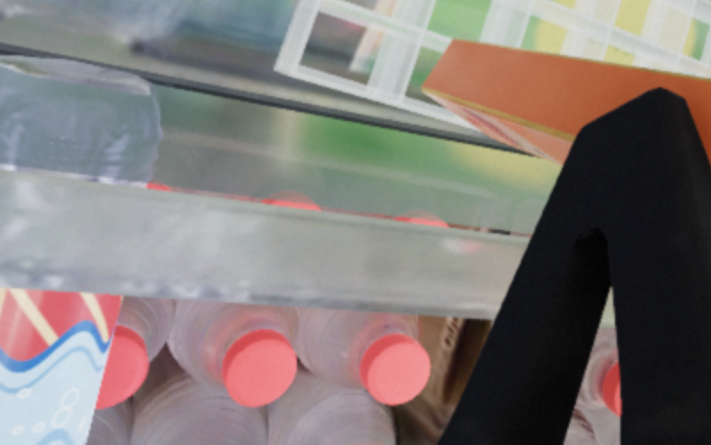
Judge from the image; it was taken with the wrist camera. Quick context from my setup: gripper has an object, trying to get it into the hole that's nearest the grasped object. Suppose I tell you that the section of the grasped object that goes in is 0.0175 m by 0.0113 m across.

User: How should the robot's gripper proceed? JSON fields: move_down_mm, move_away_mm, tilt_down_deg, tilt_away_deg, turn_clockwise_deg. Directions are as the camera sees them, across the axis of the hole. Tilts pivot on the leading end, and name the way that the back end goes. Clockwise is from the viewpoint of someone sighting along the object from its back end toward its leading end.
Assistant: {"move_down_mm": -0.3, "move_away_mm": -0.2, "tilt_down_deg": -1, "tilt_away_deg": 0, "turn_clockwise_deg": -16}
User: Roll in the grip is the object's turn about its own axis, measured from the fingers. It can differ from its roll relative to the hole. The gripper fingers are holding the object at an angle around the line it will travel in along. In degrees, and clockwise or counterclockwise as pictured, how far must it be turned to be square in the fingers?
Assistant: 12 degrees, counterclockwise
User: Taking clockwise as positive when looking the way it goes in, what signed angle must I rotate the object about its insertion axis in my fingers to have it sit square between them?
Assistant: -12°
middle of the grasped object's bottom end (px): (473, 88)
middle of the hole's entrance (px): (458, 83)
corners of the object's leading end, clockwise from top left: (453, 35), (524, 87), (492, 139), (417, 89)
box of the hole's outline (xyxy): [402, 34, 511, 129]
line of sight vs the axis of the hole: 23°
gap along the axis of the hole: 6.7 mm
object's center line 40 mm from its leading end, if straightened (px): (587, 115)
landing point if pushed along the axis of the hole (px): (459, 85)
